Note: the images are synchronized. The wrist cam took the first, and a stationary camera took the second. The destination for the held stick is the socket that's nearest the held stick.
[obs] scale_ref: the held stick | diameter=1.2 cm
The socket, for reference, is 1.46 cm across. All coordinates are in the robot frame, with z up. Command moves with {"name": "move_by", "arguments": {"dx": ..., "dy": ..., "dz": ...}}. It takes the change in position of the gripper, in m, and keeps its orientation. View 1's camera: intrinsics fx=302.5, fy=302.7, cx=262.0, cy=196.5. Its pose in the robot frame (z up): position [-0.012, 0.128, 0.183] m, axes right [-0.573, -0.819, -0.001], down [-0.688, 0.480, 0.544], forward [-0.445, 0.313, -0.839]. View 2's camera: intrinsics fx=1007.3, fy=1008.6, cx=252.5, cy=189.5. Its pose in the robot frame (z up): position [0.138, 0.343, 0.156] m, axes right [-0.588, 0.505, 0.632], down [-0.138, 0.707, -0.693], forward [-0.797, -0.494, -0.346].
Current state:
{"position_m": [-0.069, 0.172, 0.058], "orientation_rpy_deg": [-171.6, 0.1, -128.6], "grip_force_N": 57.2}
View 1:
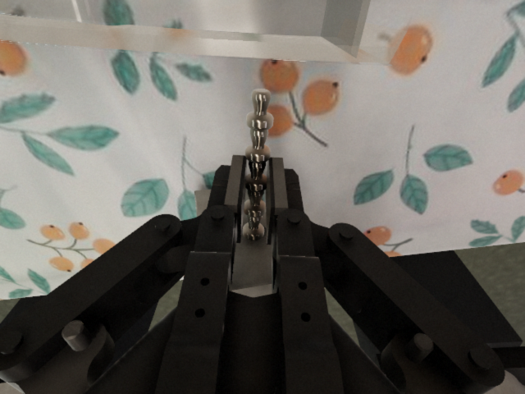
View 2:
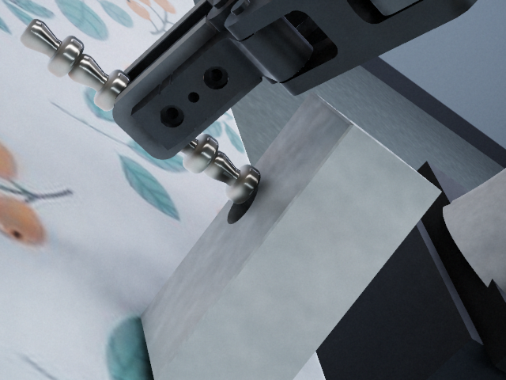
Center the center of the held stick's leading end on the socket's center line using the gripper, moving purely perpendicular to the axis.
{"name": "move_by", "arguments": {"dx": 0.000, "dy": -0.001, "dz": -0.005}}
